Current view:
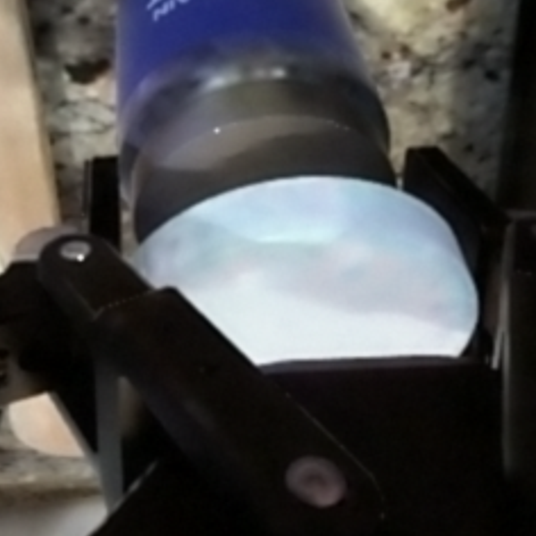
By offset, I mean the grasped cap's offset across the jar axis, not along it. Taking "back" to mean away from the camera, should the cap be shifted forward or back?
back
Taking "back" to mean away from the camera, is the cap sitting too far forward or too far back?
too far forward
